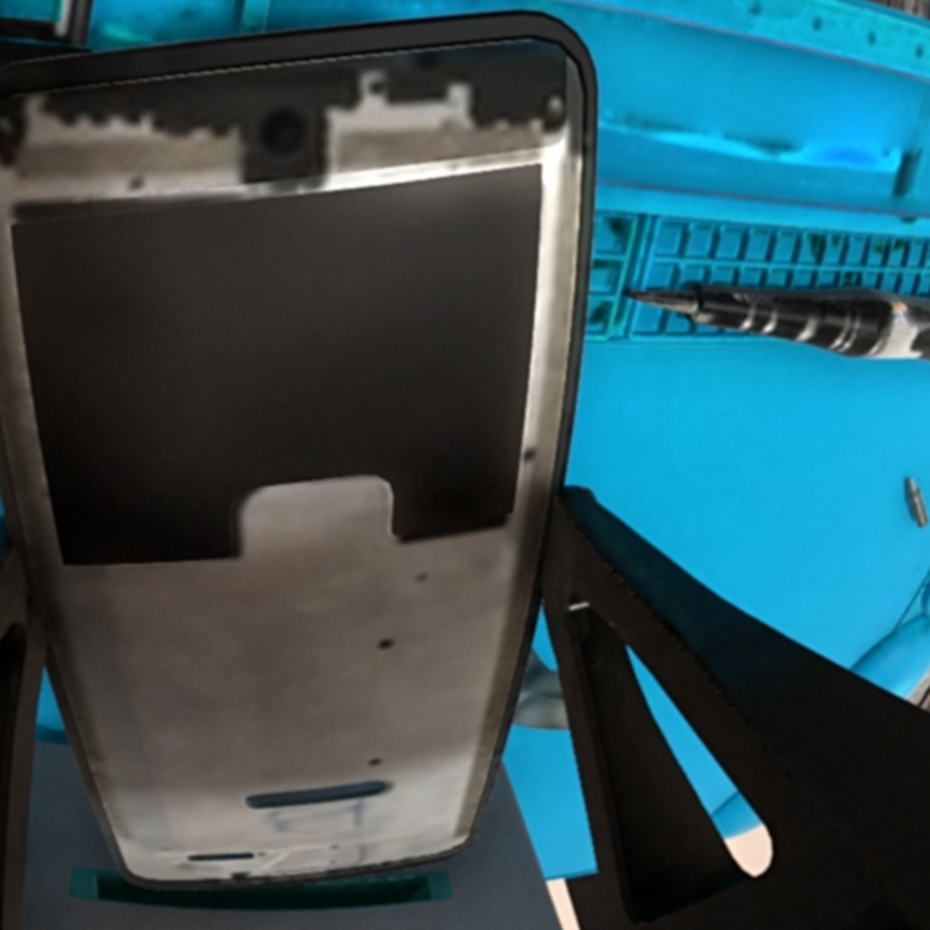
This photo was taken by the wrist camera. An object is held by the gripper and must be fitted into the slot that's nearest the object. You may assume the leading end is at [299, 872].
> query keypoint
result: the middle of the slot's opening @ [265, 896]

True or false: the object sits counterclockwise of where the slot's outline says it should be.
True.
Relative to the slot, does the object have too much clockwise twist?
No.
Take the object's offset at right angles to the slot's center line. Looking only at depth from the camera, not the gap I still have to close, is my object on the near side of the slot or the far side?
It's on the far side.
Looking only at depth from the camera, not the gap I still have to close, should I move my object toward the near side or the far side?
Toward the near side.
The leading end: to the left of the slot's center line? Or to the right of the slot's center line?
right
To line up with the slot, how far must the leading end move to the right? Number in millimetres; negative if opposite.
-5.1
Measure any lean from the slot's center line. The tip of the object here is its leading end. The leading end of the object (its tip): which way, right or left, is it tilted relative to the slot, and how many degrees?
Right, 9°
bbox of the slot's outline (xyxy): [91, 870, 432, 899]
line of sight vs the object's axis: 25°
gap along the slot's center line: 9.7 mm
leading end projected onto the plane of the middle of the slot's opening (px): [293, 887]
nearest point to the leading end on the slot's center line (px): [270, 881]
